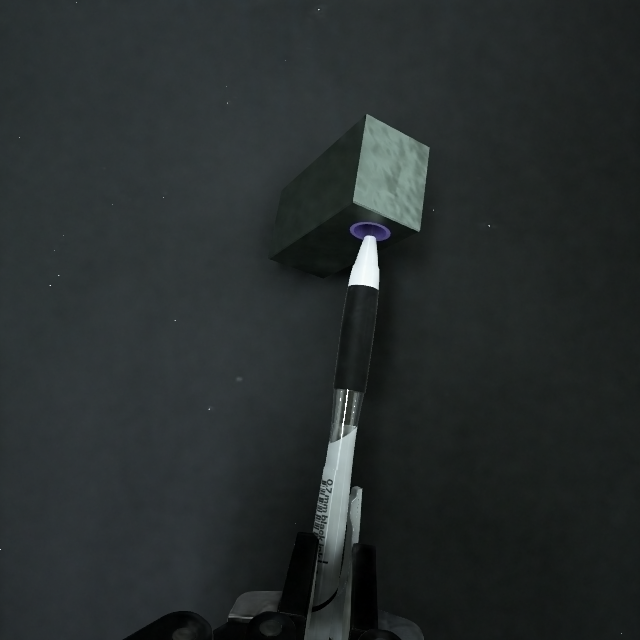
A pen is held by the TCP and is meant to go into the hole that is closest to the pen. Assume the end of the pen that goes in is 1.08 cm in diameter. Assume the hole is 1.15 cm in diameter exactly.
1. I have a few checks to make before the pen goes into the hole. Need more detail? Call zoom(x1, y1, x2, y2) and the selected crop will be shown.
zoom(300, 190, 470, 360)
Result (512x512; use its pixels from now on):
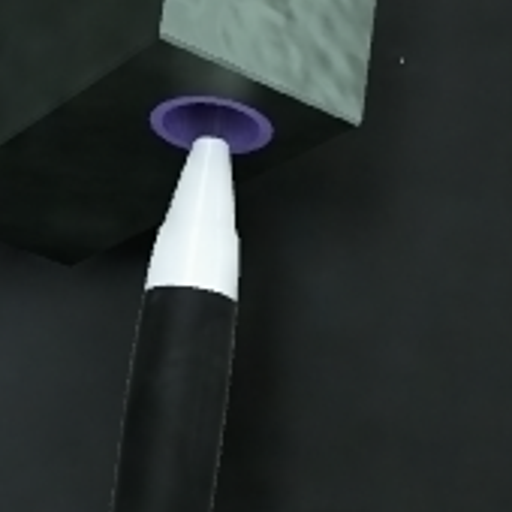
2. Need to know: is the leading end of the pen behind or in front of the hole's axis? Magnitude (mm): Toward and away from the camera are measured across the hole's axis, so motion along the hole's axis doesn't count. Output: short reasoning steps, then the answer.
Leading end at [211, 142], hole at [211, 126]
Gap along the axis ≈ 3.2 mm
Pushed straight in, it lands at [215, 118]
Its miss has a component of 8.8 px toward the viewer
Scale that way ≈ 3.95 px/mm
Offset = 8.8 / 3.95 = 2.2 mm
Answer: 2.2 mm in front
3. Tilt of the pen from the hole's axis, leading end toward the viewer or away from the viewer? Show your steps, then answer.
If it were straight, the pen would be seen about 64° from end-on
It's seen about 69° from end-on
Its rear end leans 69 - 64 = 5° away from the viewer, so its leading end points toward the viewer
Answer: Toward
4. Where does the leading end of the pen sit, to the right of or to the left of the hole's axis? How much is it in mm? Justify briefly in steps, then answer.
Leading end at [211, 142], hole at [211, 126]
Gap along the axis ≈ 3.2 mm
Pushed straight in, it lands at [215, 118]
Its miss has a component of 3.0 px to the right
Scale that way ≈ 8.67 px/mm
Offset = 3.0 / 8.67 = 0.3 mm
Answer: 0.3 mm right
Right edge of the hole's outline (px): [260, 132]
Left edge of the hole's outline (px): [161, 119]
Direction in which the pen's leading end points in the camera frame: [0.15, -0.97, 0.19]
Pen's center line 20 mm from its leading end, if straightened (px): [188, 305]
